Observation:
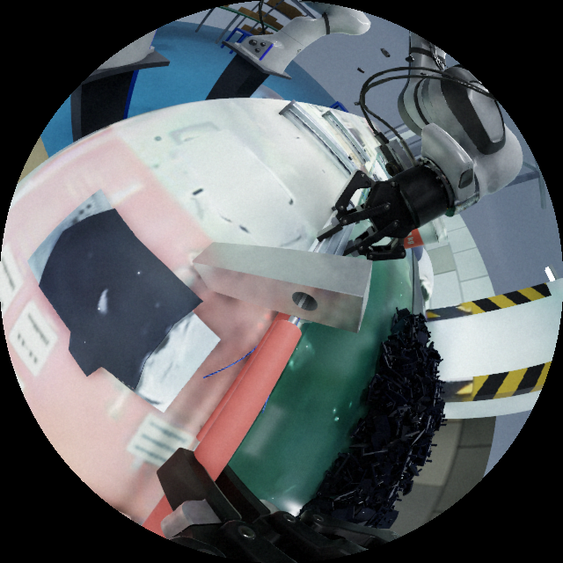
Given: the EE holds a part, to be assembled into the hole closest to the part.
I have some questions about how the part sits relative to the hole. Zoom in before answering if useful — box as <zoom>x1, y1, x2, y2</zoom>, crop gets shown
<zoom>200, 240, 370, 410</zoom>
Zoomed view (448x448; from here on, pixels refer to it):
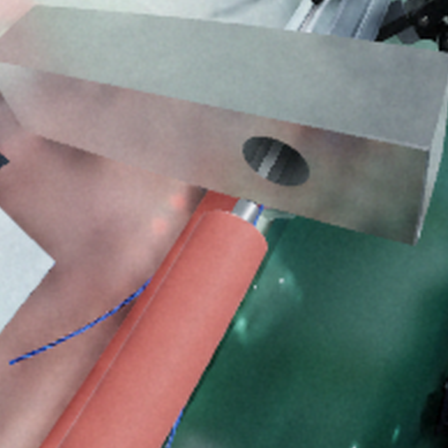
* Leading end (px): [249, 205]
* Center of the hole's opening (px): [275, 162]
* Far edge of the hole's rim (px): [266, 179]
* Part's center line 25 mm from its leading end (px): [190, 311]
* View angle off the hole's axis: 56.6°
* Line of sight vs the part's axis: 61.7°
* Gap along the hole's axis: 10.0 mm
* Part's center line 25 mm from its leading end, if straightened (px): [188, 310]
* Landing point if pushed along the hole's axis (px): [269, 168]
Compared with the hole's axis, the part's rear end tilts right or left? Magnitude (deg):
0.7° right
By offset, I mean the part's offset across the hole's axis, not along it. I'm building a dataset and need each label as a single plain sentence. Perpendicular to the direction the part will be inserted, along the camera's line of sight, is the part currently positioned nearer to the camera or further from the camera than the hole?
It is positioned further from the camera.
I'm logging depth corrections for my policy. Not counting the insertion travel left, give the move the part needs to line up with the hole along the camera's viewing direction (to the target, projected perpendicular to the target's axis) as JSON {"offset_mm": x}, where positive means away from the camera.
{"offset_mm": -3.2}
